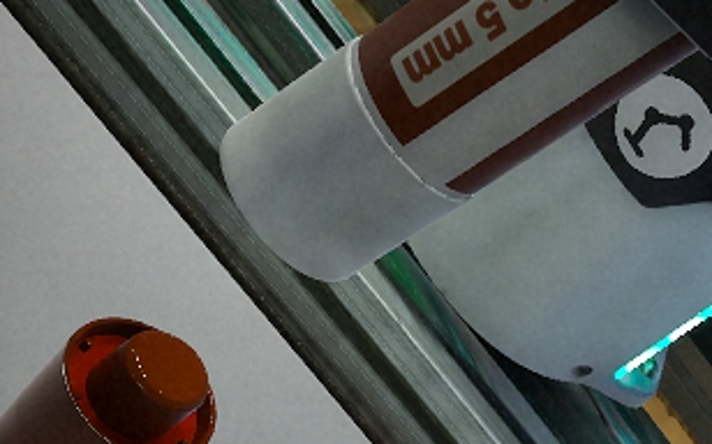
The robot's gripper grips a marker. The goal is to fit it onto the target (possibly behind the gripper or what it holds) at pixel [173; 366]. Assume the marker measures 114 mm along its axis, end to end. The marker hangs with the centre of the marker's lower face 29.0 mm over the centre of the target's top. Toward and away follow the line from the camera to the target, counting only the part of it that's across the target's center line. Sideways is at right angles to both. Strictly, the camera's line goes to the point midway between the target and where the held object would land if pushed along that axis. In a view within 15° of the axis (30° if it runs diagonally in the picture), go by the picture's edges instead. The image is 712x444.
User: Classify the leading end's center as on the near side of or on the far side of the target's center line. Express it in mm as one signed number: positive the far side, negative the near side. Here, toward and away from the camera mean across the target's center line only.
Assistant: -3
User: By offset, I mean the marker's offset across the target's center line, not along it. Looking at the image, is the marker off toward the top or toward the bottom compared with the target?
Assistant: It's off toward the top of the image.
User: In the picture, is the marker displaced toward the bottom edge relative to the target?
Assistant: No
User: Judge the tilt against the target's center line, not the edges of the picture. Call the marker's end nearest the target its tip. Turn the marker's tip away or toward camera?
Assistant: away
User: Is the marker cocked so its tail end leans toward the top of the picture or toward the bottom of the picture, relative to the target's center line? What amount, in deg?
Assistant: Down, 4°
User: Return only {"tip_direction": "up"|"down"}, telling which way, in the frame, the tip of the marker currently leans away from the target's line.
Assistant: {"tip_direction": "up"}
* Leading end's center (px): (291, 203)
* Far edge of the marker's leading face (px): (324, 178)
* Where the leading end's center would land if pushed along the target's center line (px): (121, 342)
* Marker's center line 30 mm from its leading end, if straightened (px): (504, 30)
